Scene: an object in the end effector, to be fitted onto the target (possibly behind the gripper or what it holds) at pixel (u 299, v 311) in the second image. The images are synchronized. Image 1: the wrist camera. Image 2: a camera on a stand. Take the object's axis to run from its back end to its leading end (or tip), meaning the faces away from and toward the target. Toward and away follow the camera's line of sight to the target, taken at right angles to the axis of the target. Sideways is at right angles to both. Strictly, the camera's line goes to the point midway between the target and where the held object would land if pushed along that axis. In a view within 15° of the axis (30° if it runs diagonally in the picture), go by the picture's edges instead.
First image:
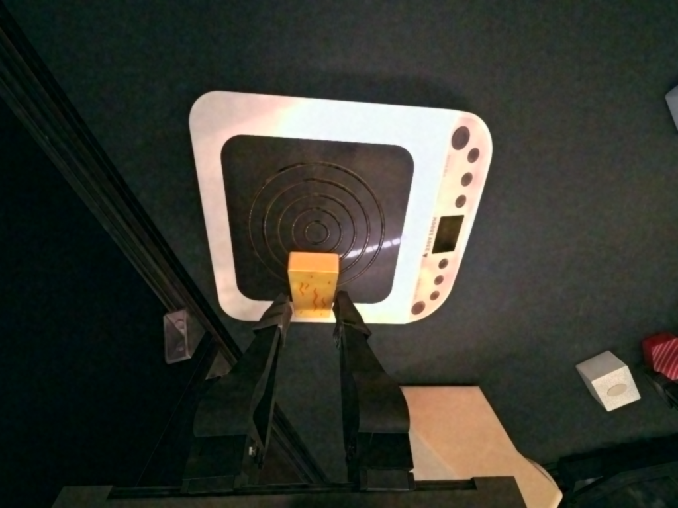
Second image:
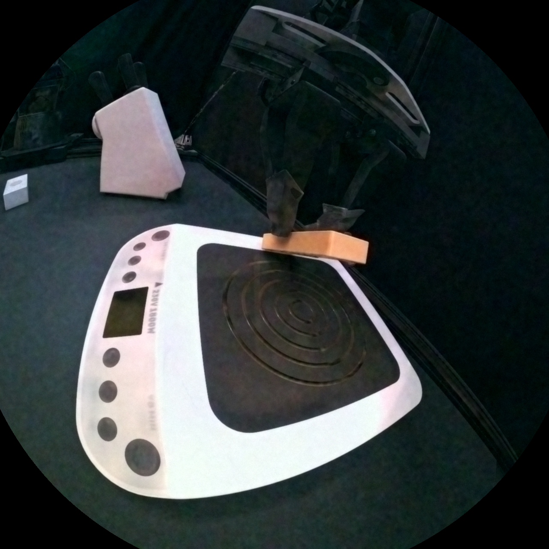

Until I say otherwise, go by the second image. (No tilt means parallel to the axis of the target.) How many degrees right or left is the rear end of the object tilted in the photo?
21° left.
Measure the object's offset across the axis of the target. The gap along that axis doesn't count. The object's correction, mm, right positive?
15 mm
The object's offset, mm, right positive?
-15 mm
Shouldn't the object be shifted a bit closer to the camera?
Yes
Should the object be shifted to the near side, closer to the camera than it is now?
Yes
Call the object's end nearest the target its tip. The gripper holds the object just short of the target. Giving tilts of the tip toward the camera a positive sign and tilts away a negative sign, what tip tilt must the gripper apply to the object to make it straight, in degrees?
-25°
